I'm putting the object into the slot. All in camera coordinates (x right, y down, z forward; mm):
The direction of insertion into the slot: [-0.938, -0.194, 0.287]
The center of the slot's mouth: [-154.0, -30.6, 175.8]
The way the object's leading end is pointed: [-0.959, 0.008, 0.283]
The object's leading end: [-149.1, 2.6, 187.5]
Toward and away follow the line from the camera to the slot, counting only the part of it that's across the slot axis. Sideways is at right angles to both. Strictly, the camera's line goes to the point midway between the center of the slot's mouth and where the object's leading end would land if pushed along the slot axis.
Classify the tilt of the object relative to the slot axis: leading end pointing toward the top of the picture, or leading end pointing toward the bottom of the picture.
down

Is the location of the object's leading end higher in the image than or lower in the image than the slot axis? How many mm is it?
29.4 mm lower

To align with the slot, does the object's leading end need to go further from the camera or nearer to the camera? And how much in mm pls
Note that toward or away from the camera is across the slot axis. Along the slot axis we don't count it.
18.4 mm nearer
